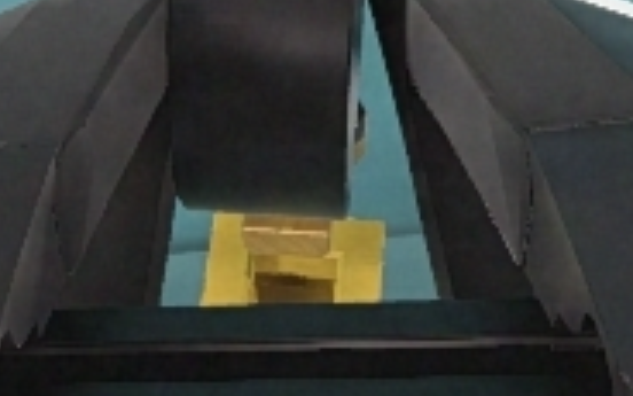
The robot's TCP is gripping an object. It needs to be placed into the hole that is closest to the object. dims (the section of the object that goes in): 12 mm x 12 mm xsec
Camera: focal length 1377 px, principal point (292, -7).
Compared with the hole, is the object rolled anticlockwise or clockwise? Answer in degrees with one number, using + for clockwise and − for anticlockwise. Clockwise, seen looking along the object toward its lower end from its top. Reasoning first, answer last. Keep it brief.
Across its lower end, its midline runs from (252, 222) to (329, 227)
Matched to the hole, that would run from (252, 222) to (329, 228)
So it's rolled about 1° anticlockwise
Answer: -1

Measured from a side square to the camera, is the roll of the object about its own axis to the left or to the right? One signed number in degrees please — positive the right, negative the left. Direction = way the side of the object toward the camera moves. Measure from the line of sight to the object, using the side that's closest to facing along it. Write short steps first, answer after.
Across its lower end, its midline runs from (252, 222) to (329, 227)
Square to the camera, that would run from (252, 226) to (329, 223)
So it's rolled about 7° to the left
Answer: -7

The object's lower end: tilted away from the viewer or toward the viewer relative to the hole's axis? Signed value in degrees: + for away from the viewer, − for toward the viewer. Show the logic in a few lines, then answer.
If it were straight, the object would be seen about 30° from end-on
It's seen about 31° from end-on
Its top leans 31 - 30 = 1° away from the viewer, so its lower end points toward the viewer
Answer: -1

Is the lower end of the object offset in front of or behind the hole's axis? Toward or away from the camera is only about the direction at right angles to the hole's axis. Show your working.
Lower end at (290, 225), hole at (291, 289)
Gap along the axis ≈ 11.9 mm
Pushed straight in, it lands at (290, 265)
Its miss has a component of 24.2 px away from the viewer
Scale that way ≈ 6.11 px/mm
Offset = 24.2 / 6.11 = 4.0 mm
Answer: Behind
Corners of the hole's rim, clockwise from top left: (252, 246), (339, 254), (332, 335), (242, 326)
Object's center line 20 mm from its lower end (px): (287, 145)
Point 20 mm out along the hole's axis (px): (292, 221)
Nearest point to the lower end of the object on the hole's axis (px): (292, 250)
